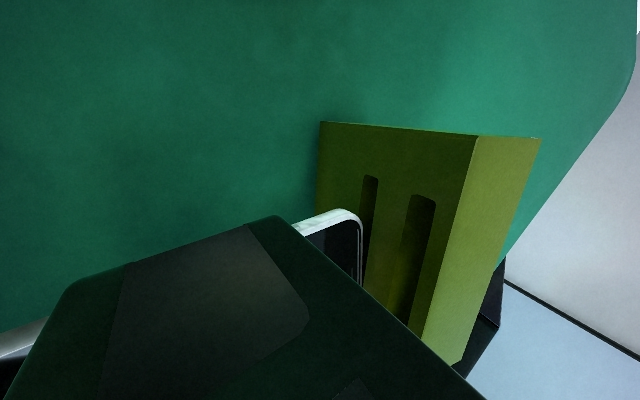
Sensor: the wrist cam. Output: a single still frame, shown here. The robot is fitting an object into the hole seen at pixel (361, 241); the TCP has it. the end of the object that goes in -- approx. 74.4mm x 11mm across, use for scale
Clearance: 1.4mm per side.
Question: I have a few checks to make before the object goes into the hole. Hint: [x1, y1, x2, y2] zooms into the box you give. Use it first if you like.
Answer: [200, 70, 530, 400]
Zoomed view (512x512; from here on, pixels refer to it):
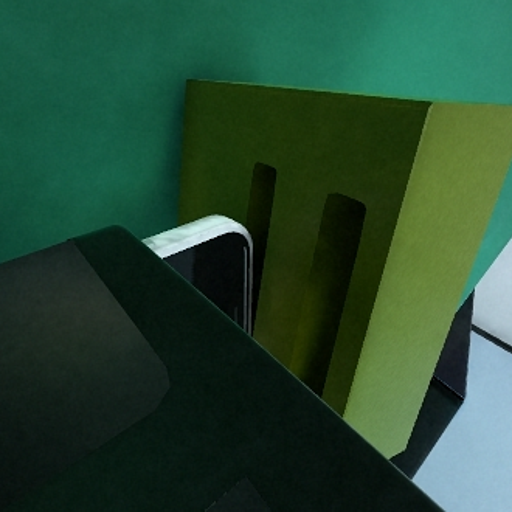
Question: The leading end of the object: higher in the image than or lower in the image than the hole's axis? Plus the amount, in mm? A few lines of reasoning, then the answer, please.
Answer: Leading end at [243, 301], hole at [250, 265]
Gap along the axis ≈ 5.7 mm
Pushed straight in, it lands at [257, 298]
Its miss has a component of 33.5 px down in the image
Scale that way ≈ 2.82 px/mm
Offset = 33.5 / 2.82 = 11.9 mm
=> Lower, 11.9 mm
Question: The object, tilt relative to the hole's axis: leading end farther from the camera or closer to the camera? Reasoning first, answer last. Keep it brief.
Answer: Leading end at [243, 301]
10 mm back along its center line: [221, 313]
If it were straight, that would be at [219, 307]
The difference has a component of 0.4 px closer to the camera
At about 1.33 px/mm, that's 0.4 / 1.33 = 0.3 mm
Its back end leans asin(0.3 / 10) = 2° that way, so its leading end points farther from the camera
=> Farther
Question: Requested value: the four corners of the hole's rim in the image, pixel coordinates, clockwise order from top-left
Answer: [253, 159], [278, 169], [248, 361], [230, 339]
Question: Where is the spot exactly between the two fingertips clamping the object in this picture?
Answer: [28, 375]
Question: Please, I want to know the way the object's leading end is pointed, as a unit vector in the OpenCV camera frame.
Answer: [0.83, -0.27, 0.48]
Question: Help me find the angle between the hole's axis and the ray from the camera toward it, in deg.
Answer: 57°
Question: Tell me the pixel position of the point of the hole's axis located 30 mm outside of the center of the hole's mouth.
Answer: [176, 280]
